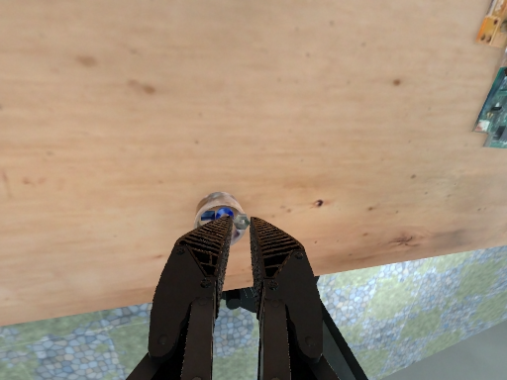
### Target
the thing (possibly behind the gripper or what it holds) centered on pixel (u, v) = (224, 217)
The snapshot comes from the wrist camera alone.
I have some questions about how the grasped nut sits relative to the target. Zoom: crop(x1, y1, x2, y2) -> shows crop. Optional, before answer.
crop(190, 150, 290, 250)
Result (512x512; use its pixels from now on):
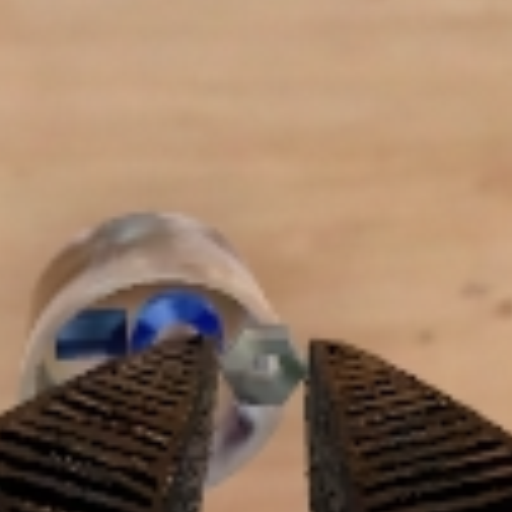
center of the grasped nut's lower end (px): (263, 356)
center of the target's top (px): (177, 342)
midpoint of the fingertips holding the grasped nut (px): (263, 360)
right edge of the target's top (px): (223, 331)
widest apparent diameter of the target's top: 94 px
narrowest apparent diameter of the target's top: 81 px
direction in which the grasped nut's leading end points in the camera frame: [-0.04, -0.31, 0.95]
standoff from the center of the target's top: 20.4 mm
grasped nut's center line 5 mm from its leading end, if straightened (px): (268, 373)
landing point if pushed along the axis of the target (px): (245, 297)
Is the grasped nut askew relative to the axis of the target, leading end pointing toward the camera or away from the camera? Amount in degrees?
Can't tell exactly from this view: probably between 3° toward and 29° away. A closer look or another angle would help.
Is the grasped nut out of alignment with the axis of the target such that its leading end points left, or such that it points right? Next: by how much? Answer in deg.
Hard to tell from this view: somewhere between 2° left and 30° right. A closer look or another angle would help.
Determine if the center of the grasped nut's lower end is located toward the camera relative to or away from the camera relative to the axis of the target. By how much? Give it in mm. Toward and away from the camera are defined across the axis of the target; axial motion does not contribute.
toward, 5.4 mm
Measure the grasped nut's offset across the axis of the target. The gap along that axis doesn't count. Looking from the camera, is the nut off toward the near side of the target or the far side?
Near side
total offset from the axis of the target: 14.0 mm
